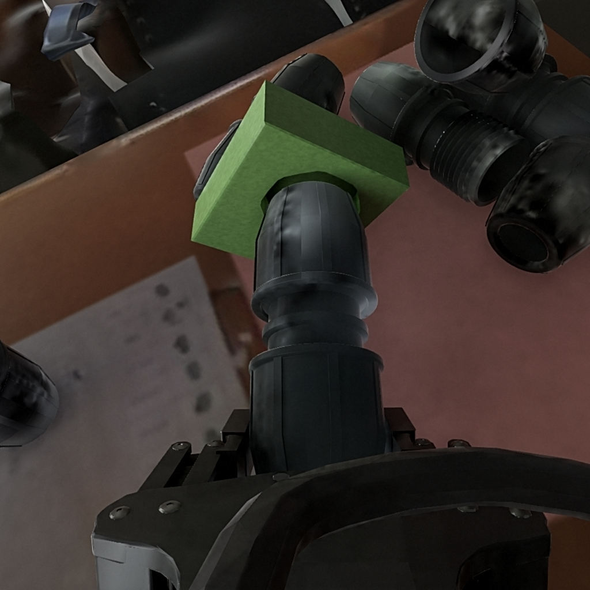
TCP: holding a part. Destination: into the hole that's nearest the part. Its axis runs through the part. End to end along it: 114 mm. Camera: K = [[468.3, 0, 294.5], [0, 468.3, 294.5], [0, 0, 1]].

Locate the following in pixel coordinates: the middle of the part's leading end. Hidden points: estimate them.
(310, 206)
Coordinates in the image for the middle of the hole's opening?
(310, 208)
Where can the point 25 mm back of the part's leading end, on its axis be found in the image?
(312, 258)
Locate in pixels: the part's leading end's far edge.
(311, 229)
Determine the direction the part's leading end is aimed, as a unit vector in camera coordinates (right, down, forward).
[-0.01, -0.90, 0.43]
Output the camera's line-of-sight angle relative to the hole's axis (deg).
48
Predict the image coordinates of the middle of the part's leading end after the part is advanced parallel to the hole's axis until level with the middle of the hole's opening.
(310, 201)
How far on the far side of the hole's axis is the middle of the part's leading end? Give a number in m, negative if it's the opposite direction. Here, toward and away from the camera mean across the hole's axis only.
-0.0042
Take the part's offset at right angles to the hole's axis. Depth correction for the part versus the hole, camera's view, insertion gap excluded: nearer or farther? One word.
farther
